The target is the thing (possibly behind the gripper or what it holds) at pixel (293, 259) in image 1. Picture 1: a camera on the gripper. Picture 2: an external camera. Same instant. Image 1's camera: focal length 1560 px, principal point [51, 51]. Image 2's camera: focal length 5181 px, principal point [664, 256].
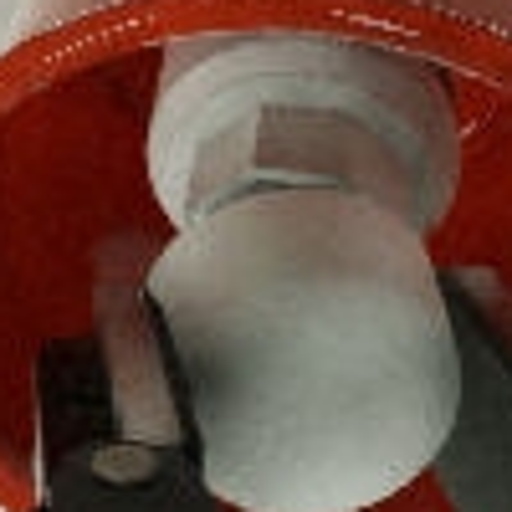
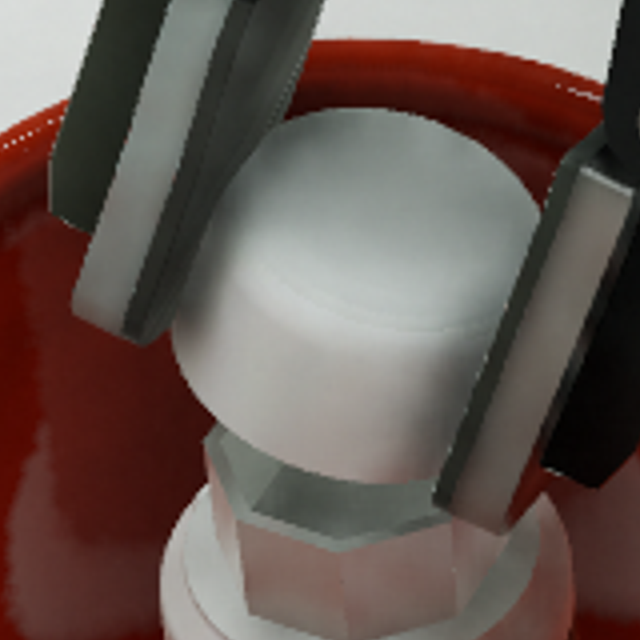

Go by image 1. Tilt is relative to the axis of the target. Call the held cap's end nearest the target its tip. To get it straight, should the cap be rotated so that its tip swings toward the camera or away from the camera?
Toward the camera
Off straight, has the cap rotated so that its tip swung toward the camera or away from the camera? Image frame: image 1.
Away from the camera
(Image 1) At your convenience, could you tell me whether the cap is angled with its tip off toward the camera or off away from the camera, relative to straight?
Away
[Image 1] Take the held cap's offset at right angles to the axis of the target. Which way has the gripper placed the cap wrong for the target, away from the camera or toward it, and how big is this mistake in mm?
Toward the camera, 2 mm.
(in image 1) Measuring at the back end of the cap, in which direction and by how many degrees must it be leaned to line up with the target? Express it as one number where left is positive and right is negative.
+14°
